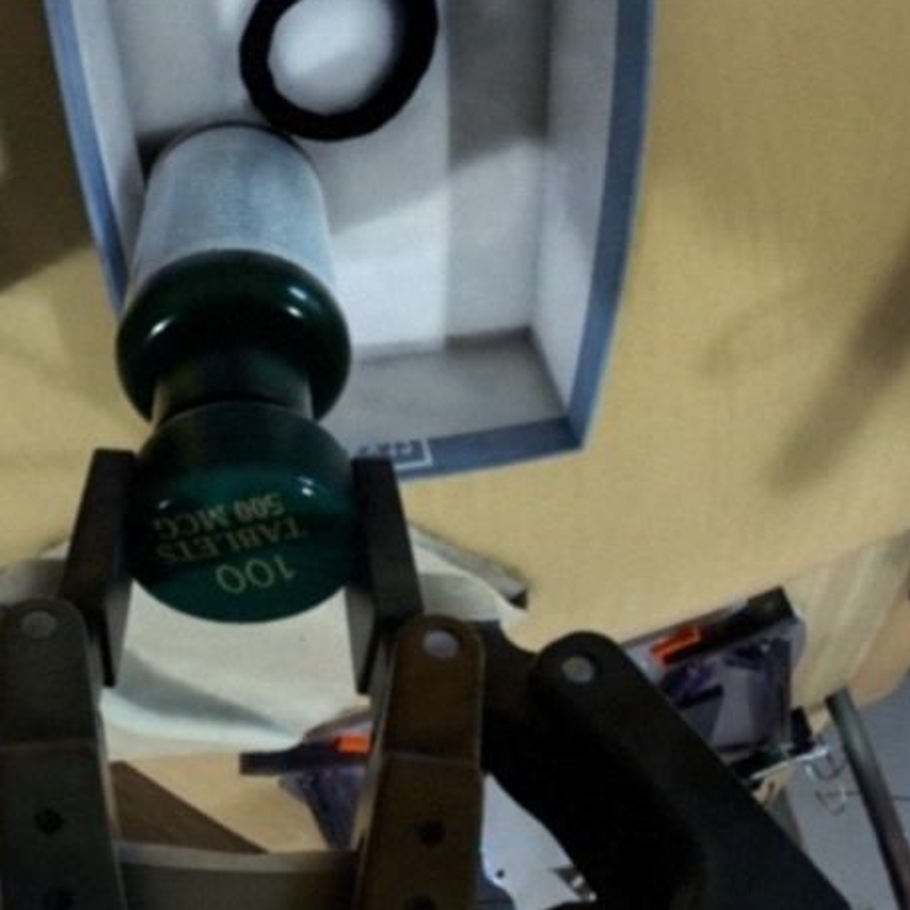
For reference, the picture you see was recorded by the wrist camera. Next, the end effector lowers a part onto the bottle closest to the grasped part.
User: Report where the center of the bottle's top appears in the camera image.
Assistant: [232, 453]

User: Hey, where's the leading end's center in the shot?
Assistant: [241, 484]

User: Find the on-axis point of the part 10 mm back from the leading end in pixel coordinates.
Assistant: [241, 526]

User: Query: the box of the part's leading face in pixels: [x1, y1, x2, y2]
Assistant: [132, 399, 352, 555]

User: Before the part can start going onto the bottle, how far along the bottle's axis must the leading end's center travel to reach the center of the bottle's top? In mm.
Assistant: 8.2 mm

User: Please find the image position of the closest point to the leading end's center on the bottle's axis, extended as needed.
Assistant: [232, 486]

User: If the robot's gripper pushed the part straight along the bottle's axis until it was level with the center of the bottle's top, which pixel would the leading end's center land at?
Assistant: [241, 452]

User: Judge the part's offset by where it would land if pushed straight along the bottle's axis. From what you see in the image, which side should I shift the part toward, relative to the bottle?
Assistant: The left

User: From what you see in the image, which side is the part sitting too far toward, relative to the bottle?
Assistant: The right

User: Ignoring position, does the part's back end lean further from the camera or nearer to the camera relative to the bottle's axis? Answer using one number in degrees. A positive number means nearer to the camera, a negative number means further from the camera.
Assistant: 4

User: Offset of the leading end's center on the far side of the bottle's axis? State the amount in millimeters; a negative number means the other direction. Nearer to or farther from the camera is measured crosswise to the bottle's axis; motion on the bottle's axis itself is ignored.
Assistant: -0.4

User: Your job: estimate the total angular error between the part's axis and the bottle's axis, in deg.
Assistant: 4
